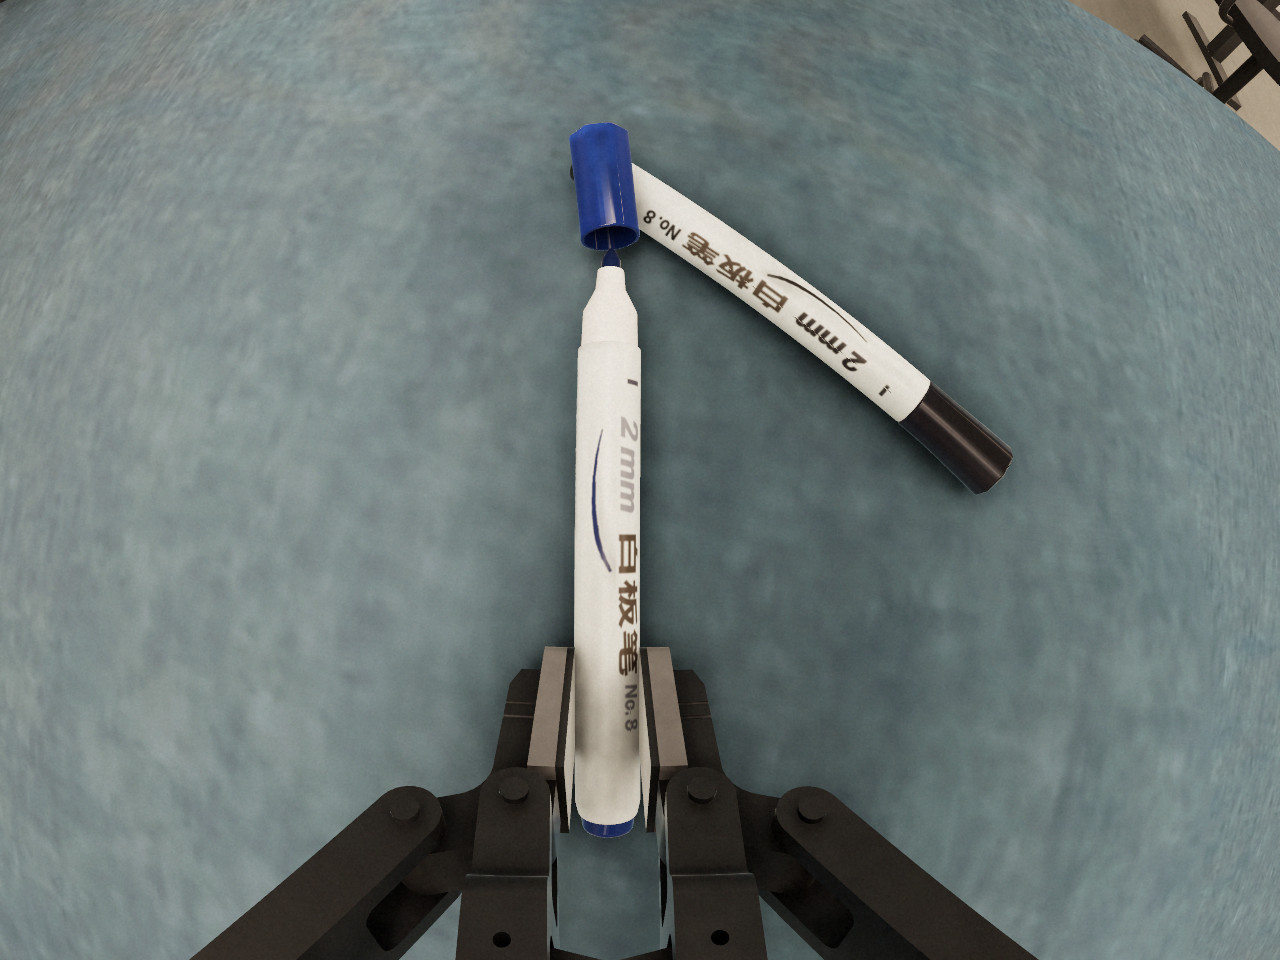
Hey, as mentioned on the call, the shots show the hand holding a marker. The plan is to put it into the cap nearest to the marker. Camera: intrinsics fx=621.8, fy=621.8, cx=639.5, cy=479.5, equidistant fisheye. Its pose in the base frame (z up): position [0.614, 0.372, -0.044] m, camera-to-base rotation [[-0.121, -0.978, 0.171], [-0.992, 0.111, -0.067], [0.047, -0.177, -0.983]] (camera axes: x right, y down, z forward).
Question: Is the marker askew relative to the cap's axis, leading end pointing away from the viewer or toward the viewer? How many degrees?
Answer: away, 1 deg
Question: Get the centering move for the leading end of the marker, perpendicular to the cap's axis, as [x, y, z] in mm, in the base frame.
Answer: [0.0, -0.1, 0.2]
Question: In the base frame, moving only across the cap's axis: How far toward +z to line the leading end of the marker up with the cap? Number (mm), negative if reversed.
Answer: 0
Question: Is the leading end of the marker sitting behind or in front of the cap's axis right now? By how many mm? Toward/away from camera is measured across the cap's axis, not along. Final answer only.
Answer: 0 mm
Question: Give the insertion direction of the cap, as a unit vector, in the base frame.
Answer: [0.99, 0.00, 0.11]
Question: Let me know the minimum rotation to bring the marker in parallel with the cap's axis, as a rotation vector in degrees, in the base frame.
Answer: [-1, -1, 7]
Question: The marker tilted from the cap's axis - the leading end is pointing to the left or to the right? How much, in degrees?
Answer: right, 7 deg
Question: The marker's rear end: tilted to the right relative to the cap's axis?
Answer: no
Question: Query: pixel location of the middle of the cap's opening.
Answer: (610, 238)
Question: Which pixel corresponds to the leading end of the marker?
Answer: (611, 249)
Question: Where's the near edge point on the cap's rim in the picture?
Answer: (609, 226)
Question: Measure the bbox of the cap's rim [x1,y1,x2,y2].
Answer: [583, 226, 636, 249]
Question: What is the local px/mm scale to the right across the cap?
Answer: 4.1
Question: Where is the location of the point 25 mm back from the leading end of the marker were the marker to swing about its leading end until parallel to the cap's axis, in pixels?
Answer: (622, 345)
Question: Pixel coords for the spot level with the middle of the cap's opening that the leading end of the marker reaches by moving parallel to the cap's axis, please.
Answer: (610, 238)
